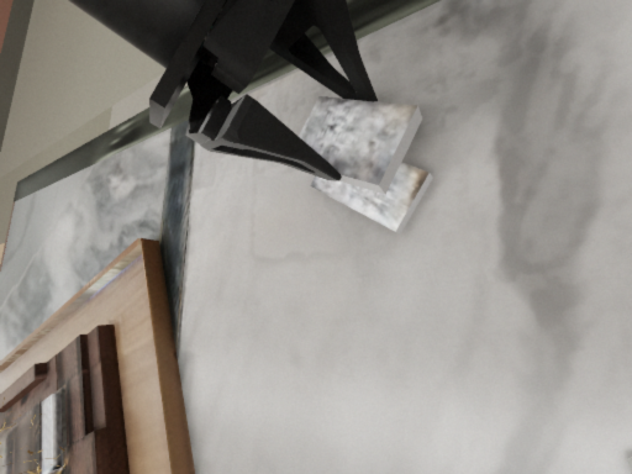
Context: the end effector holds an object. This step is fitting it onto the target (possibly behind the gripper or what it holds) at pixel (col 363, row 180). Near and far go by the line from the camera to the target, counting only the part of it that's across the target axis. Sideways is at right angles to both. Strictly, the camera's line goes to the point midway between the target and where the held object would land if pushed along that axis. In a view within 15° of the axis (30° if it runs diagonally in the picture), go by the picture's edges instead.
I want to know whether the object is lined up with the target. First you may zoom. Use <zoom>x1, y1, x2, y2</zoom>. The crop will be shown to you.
<zoom>250, 50, 460, 260</zoom>
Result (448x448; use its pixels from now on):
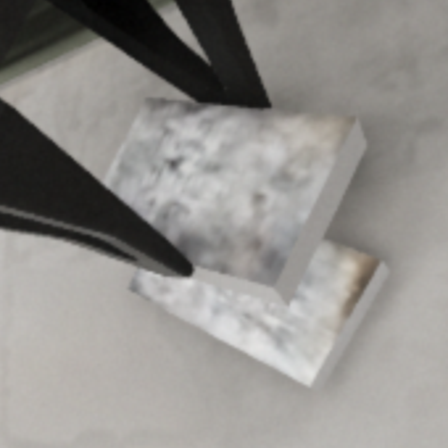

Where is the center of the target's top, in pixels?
(240, 276)

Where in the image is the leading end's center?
(219, 203)

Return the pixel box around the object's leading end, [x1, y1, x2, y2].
[97, 121, 367, 307]

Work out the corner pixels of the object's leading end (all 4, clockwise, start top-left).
(164, 121), (367, 145), (288, 307), (97, 251)

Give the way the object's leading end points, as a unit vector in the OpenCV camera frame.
[0.50, 0.30, 0.81]

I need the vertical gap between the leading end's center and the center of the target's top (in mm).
23

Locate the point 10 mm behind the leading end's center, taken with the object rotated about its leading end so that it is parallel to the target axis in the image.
(204, 189)

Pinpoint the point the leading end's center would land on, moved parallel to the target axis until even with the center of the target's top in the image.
(249, 232)

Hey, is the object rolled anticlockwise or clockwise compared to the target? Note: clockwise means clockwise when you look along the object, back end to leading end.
anticlockwise

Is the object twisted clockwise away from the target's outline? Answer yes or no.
No

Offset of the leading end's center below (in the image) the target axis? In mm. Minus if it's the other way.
-13

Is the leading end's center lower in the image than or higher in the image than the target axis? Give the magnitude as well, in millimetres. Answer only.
13 mm higher

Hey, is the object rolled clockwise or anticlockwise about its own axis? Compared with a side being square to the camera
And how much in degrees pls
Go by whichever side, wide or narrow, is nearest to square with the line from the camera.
32° anticlockwise

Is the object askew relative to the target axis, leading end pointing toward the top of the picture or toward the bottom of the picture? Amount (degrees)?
7° down

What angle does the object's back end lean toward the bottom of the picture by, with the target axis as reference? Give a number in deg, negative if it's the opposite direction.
-7
